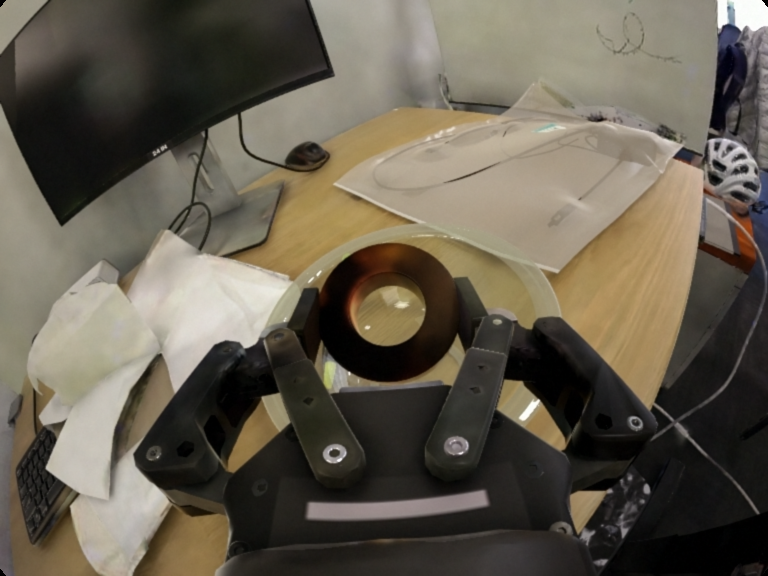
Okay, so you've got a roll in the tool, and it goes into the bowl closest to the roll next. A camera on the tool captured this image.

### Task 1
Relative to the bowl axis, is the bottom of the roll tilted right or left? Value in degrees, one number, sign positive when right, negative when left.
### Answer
-0.2
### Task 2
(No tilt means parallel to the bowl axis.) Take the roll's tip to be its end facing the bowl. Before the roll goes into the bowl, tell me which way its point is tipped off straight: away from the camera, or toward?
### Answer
Away
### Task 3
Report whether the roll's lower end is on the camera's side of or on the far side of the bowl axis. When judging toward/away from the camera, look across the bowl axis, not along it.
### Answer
camera's side
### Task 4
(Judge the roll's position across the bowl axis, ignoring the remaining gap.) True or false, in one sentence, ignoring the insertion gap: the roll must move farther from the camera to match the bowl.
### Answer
True, it must move farther from the camera.
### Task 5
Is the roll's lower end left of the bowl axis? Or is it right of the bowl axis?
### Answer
left
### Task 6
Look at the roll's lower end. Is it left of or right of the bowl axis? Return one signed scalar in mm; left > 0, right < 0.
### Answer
5.7
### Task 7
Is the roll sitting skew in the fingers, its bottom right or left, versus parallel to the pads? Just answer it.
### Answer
right
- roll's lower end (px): [391, 318]
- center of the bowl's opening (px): [402, 316]
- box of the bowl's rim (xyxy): [275, 231, 545, 454]
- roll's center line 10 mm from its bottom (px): [389, 313]
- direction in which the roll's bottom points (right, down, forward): [0.12, 0.35, 0.93]
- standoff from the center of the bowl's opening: 14.1 mm
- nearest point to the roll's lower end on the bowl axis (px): [396, 299]
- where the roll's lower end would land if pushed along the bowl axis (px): [397, 335]
